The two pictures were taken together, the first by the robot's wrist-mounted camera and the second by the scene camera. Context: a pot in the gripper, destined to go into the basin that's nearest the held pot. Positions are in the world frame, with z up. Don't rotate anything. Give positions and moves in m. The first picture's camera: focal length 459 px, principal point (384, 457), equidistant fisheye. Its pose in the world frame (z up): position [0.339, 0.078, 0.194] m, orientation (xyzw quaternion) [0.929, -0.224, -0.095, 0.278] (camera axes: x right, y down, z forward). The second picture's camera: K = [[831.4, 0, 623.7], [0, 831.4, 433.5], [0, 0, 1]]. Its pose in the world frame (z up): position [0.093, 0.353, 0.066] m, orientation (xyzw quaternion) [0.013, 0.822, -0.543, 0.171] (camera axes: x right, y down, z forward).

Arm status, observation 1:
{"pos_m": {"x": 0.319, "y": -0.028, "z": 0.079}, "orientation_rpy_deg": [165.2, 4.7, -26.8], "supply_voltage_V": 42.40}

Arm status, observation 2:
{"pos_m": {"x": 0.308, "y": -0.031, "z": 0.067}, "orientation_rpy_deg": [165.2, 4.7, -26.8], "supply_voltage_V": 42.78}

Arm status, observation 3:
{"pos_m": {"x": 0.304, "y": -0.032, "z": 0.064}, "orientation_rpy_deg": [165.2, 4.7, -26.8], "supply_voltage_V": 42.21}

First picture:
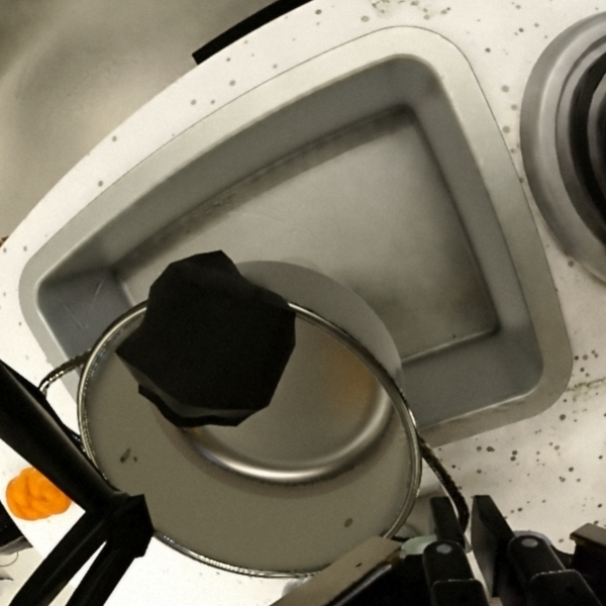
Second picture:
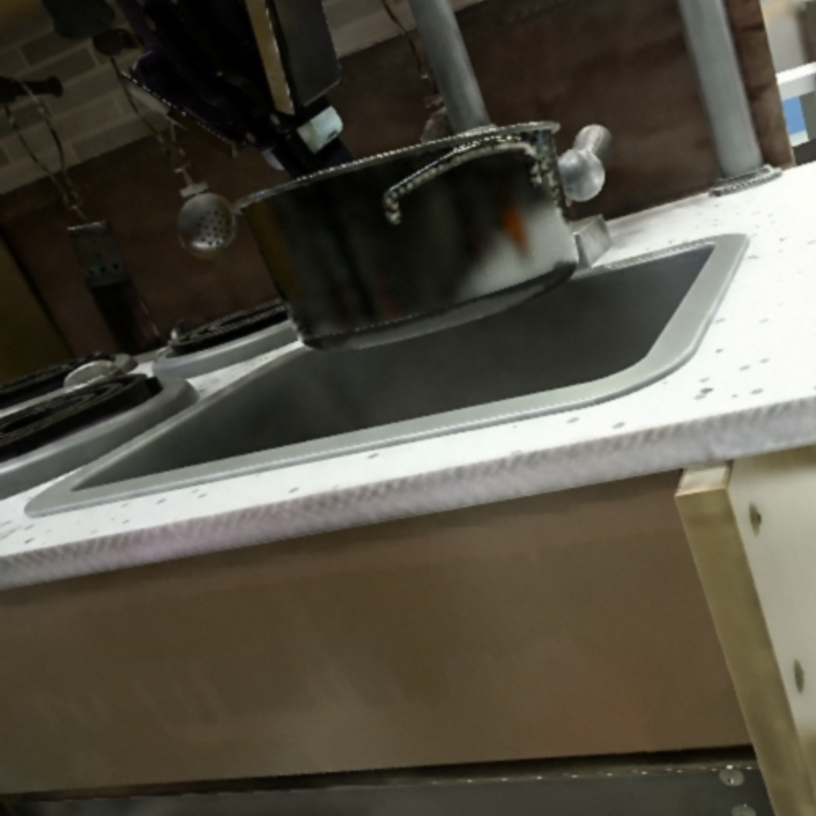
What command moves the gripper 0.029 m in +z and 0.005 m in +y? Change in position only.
{"x": 0.000, "y": 0.005, "z": 0.029}
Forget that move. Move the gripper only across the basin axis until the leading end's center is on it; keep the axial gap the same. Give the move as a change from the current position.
{"x": 0.006, "y": 0.027, "z": 0.000}
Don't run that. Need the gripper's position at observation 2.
{"x": 0.308, "y": -0.031, "z": 0.067}
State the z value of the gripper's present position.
0.064 m
